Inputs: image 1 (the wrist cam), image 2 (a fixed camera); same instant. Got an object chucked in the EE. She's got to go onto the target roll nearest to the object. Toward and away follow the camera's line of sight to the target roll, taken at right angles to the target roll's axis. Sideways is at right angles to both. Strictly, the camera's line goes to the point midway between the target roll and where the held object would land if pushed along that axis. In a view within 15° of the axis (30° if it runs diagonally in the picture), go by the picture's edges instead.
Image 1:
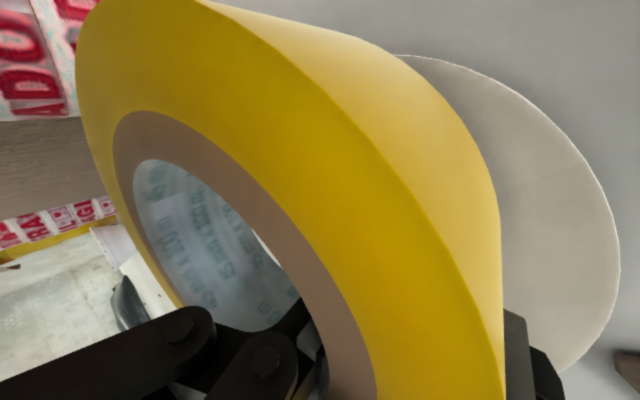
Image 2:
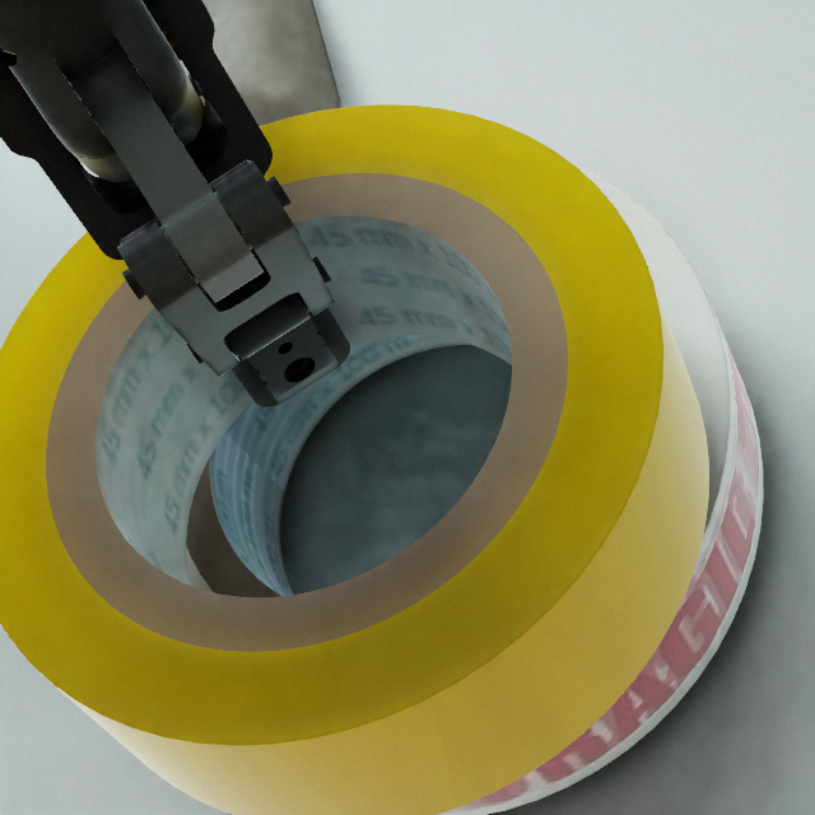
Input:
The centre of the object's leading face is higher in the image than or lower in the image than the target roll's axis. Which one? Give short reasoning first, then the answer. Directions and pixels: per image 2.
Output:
Leading end at [373, 505], target roll at [386, 433]
Gap along the axis ≈ 15.6 mm
Pushed straight on, it lands at [399, 534]
Its miss has a component of 102.4 px toward the bottom of the picture
Scale that way ≈ 4.57 px/mm
Offset = 102.4 / 4.57 = 22.4 mm
=> Lower

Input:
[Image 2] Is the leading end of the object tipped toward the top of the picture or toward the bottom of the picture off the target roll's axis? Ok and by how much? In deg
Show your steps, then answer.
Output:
Leading end at [373, 505]
30 mm back along its center line: [319, 428]
If it were straight, that would be at [318, 444]
The difference has a component of 16.8 px toward the top of the picture
At about 5.07 px/mm, that's 16.8 / 5.07 = 3.3 mm
Its back end leans asin(3.3 / 30) = 6° that way, so its leading end points toward the bottom of the picture
=> Down, 6°

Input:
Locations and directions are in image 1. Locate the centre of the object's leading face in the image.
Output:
[301, 221]

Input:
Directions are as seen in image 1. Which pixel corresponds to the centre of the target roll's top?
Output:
[360, 244]

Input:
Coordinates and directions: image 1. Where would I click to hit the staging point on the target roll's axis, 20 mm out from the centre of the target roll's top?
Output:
[333, 269]

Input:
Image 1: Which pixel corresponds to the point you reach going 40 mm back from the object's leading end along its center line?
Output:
[217, 288]

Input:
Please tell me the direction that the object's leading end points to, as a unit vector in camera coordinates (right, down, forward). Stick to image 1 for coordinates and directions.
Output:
[0.55, -0.41, 0.72]

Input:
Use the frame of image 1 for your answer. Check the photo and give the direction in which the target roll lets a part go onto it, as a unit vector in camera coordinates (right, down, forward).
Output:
[0.63, -0.33, 0.71]

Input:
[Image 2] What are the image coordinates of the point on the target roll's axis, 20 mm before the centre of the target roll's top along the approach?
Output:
[353, 393]

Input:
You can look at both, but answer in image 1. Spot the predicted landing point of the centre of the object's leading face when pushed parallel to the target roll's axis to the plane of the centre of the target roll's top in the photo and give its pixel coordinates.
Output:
[324, 208]

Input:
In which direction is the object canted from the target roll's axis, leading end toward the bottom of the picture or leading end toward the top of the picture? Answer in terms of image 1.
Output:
Up

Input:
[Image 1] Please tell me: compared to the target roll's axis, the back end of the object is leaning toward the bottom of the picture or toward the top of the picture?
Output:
Down
